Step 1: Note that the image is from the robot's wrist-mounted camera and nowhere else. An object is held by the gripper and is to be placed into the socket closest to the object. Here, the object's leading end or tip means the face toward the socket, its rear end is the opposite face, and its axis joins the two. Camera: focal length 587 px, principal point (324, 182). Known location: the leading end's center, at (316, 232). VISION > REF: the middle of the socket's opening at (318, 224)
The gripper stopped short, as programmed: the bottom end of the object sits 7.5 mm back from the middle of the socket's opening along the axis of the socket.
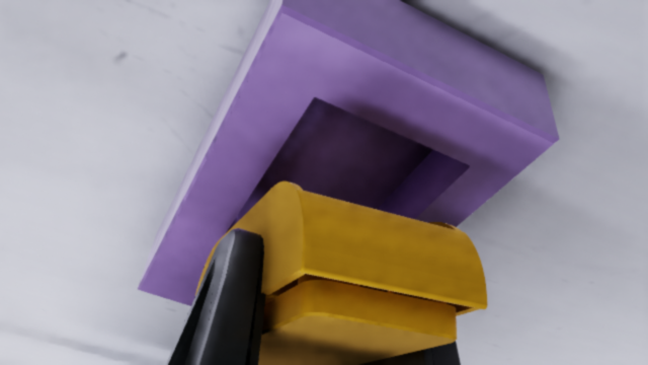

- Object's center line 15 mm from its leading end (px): (311, 305)
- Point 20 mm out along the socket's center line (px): (308, 304)
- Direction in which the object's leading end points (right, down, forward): [0.06, -0.90, 0.43]
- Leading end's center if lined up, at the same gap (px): (315, 252)
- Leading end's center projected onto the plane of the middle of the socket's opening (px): (320, 204)
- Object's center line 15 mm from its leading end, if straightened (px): (308, 297)
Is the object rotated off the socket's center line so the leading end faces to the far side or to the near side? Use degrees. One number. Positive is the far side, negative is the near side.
-16
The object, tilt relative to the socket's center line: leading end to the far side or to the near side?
Near side
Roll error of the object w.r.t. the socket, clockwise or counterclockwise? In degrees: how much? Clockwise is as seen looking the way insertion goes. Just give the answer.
1 deg clockwise
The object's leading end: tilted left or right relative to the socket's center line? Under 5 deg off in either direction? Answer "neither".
neither
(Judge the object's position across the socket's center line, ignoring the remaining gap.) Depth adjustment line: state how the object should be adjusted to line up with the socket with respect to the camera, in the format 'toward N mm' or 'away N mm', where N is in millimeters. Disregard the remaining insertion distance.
away 7.0 mm
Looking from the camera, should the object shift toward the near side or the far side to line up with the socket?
Far side
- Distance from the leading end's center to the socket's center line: 7.0 mm
